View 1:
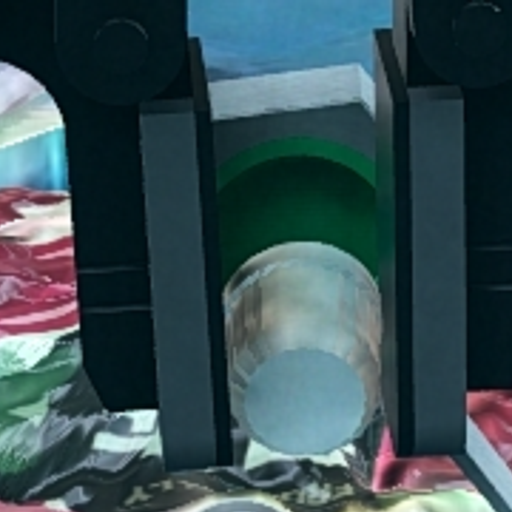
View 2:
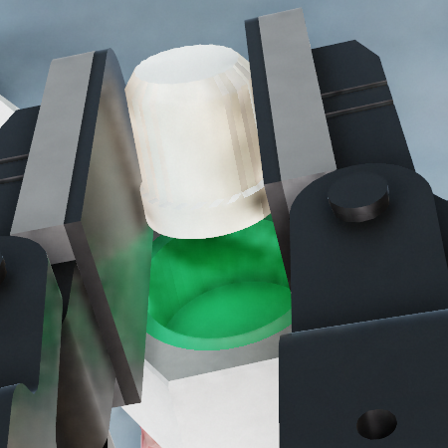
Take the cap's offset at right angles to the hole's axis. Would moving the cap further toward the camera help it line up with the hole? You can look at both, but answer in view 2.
Yes

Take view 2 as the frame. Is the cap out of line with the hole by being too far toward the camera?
No

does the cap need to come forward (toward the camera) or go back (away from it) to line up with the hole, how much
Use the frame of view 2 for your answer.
forward, 4.2 mm

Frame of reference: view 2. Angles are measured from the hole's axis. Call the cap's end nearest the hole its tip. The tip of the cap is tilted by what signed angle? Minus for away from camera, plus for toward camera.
+13°

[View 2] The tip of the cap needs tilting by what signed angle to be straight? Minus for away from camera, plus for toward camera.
-13°
